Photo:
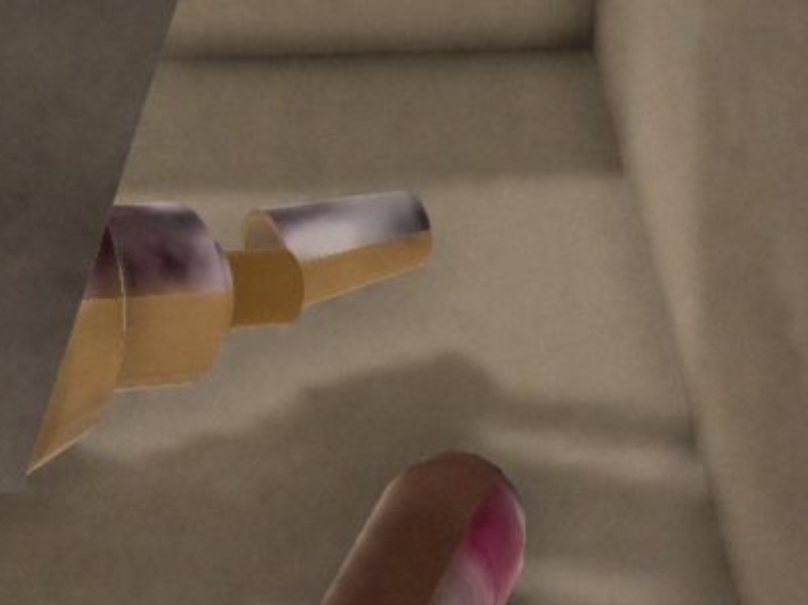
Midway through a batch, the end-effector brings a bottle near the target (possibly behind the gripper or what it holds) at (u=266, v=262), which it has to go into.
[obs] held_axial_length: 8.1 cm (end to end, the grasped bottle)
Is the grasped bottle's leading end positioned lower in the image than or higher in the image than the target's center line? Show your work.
Leading end at (284, 286), target at (266, 262)
Gap along the axis ≈ 0.8 mm
Pushed straight in, it lands at (291, 284)
Its miss has a component of 27.1 px toward the bottom of the picture
Scale that way ≈ 10.35 px/mm
Offset = 27.1 / 10.35 = 2.6 mm
Answer: lower
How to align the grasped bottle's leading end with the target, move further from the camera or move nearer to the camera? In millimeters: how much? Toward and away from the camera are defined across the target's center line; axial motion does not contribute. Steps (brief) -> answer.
Leading end at (284, 286), target at (266, 262)
Gap along the axis ≈ 0.8 mm
Pushed straight in, it lands at (291, 284)
Its miss has a component of 19.4 px nearer to the camera
Scale that way ≈ 4.41 px/mm
Offset = 19.4 / 4.41 = 4.4 mm
Answer: 4.4 mm further
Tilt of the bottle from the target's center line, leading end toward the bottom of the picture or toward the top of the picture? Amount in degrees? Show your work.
Leading end at (284, 286)
20 mm back along its center line: (101, 299)
If it were straight, that would be at (97, 331)
The difference has a component of 29.4 px toward the top of the picture
At about 10.64 px/mm, that's 29.4 / 10.64 = 2.8 mm
Its back end leans asin(2.8 / 20) = 8° that way, so its leading end points toward the bottom of the picture
Answer: 8° down
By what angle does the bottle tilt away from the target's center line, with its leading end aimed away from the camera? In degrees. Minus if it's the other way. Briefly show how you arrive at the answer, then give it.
If it were straight, the bottle would be seen about 65° from end-on
It's seen about 59° from end-on
Its back end leans 65 - 59 = 6° nearer to the camera, so its leading end points further from the camera
Answer: 6
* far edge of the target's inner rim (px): (247, 267)
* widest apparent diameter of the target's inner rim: 90 px
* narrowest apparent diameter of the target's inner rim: 38 px
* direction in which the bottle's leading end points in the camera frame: [0.86, -0.05, 0.51]
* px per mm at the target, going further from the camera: 4.4
